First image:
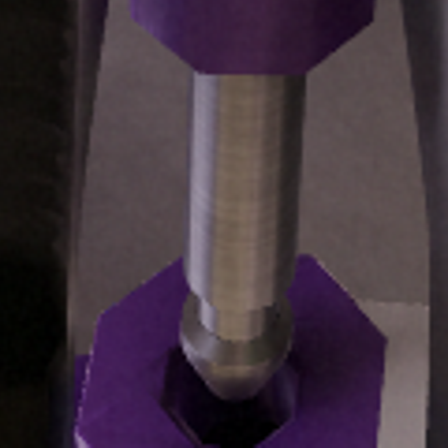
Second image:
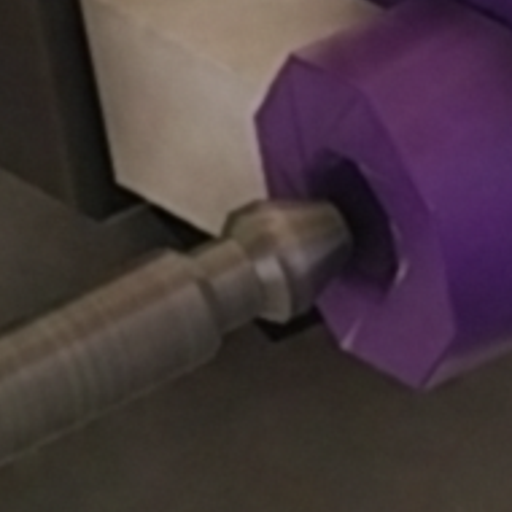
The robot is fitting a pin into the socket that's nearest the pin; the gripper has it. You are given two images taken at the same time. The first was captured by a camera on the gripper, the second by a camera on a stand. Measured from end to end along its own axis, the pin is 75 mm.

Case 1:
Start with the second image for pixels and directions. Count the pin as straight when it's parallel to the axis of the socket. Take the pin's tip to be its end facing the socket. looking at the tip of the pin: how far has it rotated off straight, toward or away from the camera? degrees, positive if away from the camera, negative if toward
-6°
